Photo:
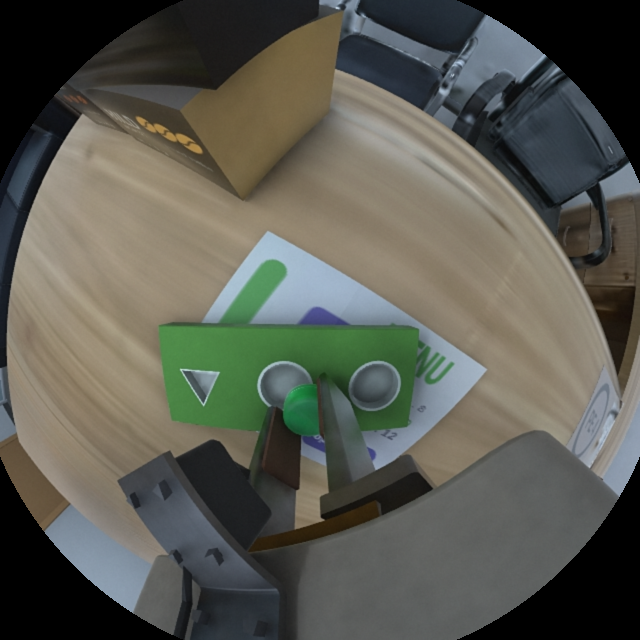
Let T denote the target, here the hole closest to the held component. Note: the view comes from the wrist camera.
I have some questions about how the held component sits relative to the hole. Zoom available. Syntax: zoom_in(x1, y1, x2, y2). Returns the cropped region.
zoom_in(210, 280, 390, 460)
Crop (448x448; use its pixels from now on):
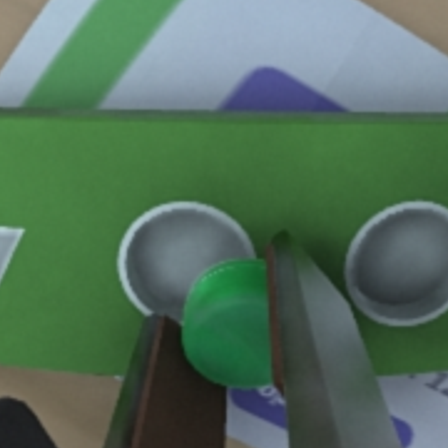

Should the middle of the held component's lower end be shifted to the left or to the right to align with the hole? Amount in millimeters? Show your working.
Leading end at (245, 307), hole at (186, 268)
Gap along the axis ≈ 3.4 mm
Pushed straight in, it lands at (245, 301)
Its miss has a component of 61.9 px to the right
Scale that way ≈ 4.03 px/mm
Offset = 61.9 / 4.03 = 15.4 mm
So: Left, 15.4 mm

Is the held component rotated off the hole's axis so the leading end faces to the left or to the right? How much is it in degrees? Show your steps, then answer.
Leading end at (245, 307)
10 mm back along its center line: (246, 332)
If it were straight, that would be at (246, 325)
The difference has a component of 1.5 px to the right
At about 4.34 px/mm, that's 1.5 / 4.34 = 0.3 mm
Its back end leans asin(0.3 / 10) = 2° that way, so its leading end points to the left
So: Left, 2°

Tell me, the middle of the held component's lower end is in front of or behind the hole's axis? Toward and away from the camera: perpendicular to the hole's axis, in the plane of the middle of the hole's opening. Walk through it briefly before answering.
Leading end at (245, 307), hole at (186, 268)
Gap along the axis ≈ 3.4 mm
Pushed straight in, it lands at (245, 301)
Its miss has a component of 26.0 px away from the viewer
Scale that way ≈ 3.63 px/mm
Offset = 26.0 / 3.63 = 7.2 mm
So: Behind

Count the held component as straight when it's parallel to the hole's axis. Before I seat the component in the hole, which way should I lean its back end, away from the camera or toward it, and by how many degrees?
Toward the camera, by 10 degrees.

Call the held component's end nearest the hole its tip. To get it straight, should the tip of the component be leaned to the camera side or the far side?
Lean it 10° to the far side.
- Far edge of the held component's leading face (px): (239, 351)
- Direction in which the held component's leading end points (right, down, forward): [-0.06, -0.28, 0.96]
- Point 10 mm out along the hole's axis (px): (183, 284)
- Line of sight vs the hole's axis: 23°
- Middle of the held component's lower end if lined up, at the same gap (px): (185, 273)
